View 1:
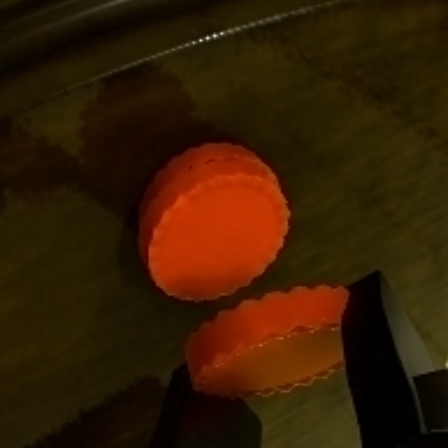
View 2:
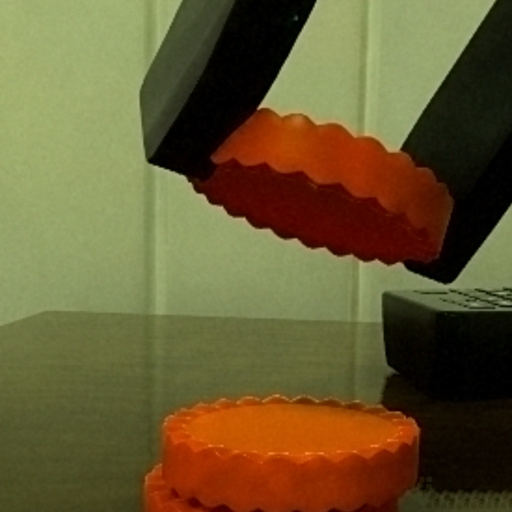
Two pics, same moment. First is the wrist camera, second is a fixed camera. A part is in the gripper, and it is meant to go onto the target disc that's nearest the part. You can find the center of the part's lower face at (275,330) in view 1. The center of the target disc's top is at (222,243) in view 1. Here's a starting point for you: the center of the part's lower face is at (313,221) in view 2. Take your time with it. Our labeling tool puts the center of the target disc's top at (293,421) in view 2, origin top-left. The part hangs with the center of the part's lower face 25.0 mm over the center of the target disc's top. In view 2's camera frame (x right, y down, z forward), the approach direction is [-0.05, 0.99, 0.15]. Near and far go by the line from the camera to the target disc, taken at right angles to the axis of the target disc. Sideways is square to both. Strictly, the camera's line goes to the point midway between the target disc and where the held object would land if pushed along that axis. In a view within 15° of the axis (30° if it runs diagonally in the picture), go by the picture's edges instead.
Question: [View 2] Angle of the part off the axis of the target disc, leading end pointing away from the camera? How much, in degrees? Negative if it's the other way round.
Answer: -14.8
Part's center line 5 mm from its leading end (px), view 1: (283,357)
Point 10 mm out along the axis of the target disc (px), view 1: (244,273)
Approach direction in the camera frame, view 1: [-0.48, -0.56, 0.67]
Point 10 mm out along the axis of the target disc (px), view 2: (295,342)
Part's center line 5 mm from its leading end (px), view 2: (325,183)
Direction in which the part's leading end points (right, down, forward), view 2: [-0.27, 0.95, -0.14]
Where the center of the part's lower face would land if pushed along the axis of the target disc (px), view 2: (307,421)
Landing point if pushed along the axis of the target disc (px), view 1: (215,247)
